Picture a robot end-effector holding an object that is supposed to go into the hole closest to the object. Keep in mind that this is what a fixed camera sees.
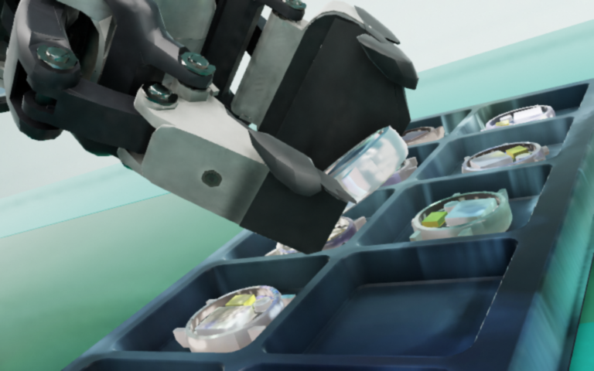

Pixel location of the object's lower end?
[360, 191]
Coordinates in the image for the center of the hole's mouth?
[392, 292]
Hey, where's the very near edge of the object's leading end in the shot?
[361, 203]
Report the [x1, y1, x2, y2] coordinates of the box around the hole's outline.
[255, 236, 520, 356]
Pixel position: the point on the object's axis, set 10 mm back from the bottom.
[339, 164]
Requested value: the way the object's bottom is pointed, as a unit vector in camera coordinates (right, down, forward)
[0.63, 0.77, 0.07]
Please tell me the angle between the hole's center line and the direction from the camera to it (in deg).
64°
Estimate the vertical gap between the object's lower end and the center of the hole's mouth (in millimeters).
32 mm
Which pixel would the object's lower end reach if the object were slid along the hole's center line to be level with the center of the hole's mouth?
[393, 288]
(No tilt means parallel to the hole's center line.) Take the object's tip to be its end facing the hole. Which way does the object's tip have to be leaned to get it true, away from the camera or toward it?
Away
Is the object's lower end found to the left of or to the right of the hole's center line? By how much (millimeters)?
right, 1 mm
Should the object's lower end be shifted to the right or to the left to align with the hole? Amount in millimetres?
left, 1 mm
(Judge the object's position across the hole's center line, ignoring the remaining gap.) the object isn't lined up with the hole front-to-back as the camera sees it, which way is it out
back, away from the camera
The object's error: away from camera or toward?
Away from the camera.
